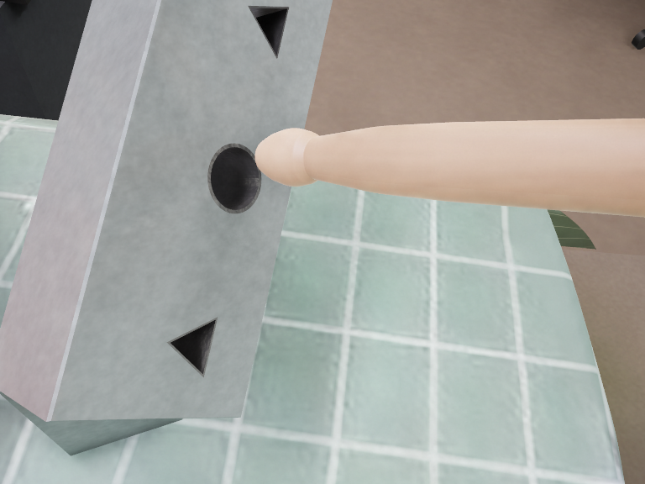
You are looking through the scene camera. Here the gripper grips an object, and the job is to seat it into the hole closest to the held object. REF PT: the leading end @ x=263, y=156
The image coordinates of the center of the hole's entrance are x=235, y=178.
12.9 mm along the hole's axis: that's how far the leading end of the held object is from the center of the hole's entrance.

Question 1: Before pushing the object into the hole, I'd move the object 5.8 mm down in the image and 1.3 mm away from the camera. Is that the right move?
Not yet. Swing the object's rear end 3° up in the image, pivoting on its leading end. Then make that move, and push it straight in.

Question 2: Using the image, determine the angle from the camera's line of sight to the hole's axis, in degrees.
40°

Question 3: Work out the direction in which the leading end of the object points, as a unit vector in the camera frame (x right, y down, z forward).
[-0.77, -0.12, 0.62]

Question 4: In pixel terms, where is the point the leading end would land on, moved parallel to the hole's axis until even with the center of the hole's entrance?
x=231, y=157

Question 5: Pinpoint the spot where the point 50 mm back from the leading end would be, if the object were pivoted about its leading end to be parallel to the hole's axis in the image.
x=433, y=150

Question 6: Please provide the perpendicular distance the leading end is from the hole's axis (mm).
6.0 mm
